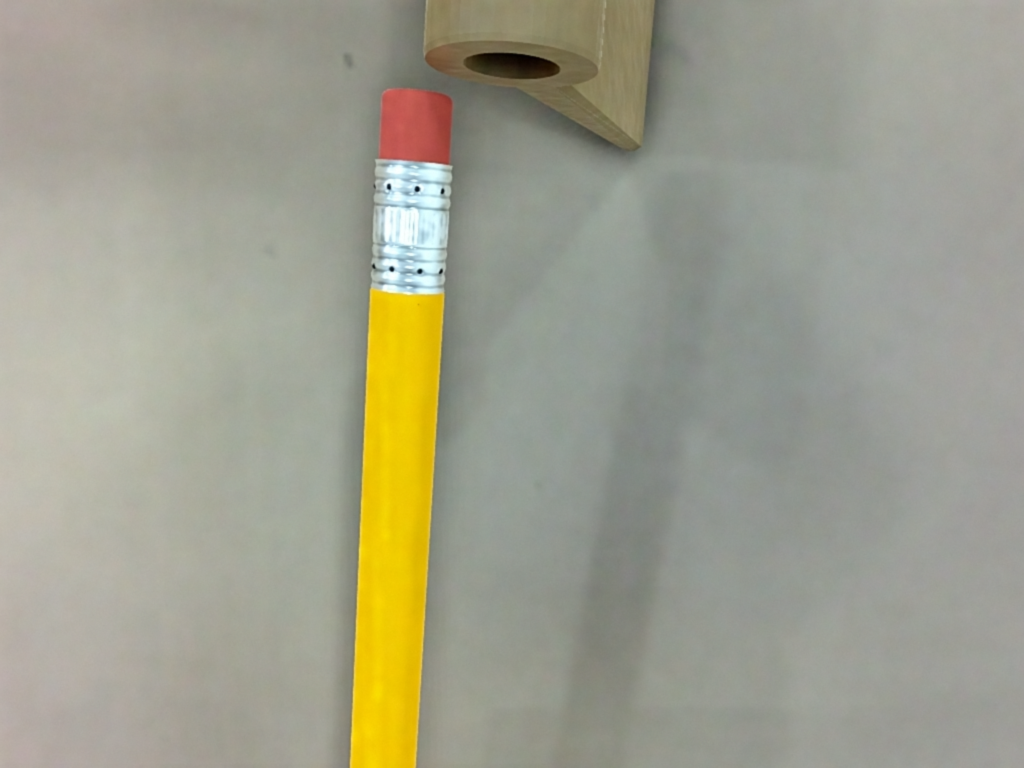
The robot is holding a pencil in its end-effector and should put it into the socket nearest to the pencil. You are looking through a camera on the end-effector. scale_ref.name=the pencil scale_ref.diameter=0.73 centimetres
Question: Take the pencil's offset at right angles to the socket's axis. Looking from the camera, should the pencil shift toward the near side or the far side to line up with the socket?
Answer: Near side

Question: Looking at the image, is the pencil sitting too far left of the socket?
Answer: Yes

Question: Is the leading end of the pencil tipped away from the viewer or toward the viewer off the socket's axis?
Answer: toward

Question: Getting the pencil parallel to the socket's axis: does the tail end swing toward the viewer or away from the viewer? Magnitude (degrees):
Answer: 5° toward

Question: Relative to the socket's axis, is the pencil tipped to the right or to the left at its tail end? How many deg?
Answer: 0°
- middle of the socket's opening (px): (511, 66)
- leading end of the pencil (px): (417, 93)
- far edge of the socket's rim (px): (508, 78)
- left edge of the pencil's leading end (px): (382, 89)
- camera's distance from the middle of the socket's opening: 7.9 cm
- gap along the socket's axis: 0.0025 m
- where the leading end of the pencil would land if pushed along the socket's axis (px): (419, 65)
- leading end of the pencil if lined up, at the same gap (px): (509, 94)
